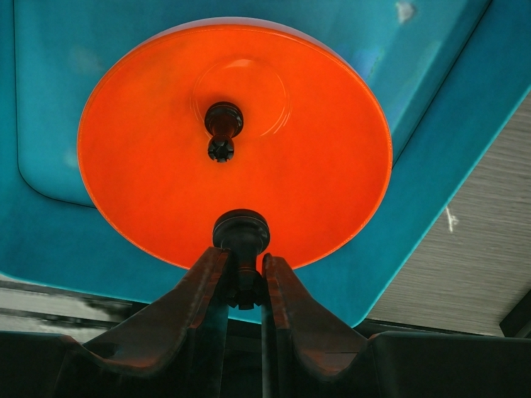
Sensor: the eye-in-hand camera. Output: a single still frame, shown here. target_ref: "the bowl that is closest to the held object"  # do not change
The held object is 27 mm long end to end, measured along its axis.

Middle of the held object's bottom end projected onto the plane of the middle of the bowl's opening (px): (243, 164)
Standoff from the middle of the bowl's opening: 33 mm
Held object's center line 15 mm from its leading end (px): (243, 264)
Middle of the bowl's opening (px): (236, 176)
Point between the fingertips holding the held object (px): (247, 247)
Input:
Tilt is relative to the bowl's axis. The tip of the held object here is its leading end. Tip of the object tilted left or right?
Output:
Left
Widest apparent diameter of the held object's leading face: 56 px
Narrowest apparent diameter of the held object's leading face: 40 px
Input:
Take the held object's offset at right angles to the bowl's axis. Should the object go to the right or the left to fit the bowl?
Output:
It should go to the left.
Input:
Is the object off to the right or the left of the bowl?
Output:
It's off to the right.
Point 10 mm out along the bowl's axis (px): (234, 194)
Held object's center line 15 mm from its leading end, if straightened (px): (238, 265)
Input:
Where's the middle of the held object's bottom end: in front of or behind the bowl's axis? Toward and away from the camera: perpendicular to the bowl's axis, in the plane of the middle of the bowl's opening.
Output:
In front
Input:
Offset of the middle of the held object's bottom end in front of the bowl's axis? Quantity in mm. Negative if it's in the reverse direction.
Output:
6
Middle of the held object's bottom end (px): (240, 228)
